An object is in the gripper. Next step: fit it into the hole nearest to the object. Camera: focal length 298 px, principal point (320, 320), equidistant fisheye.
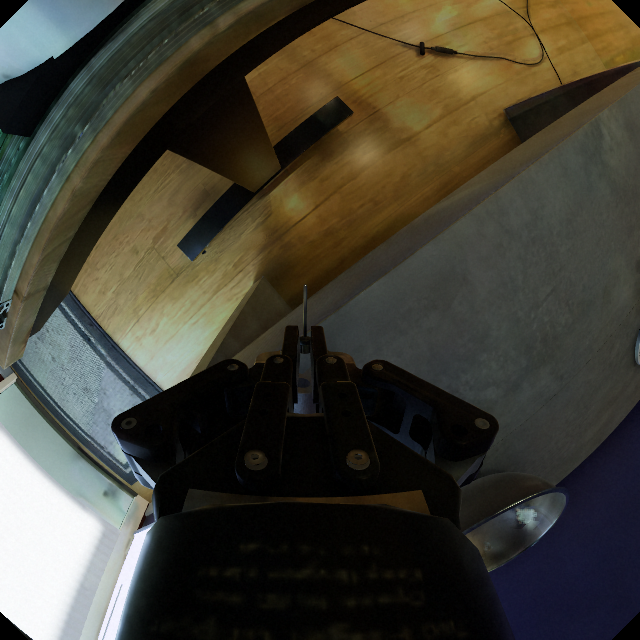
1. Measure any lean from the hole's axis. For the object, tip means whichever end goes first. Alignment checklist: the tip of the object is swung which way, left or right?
right
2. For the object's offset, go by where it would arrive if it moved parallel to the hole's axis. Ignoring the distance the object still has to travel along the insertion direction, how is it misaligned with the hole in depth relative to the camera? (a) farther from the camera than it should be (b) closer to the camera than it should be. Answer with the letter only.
b
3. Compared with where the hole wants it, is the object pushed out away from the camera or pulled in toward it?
Pulled in
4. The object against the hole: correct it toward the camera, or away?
away
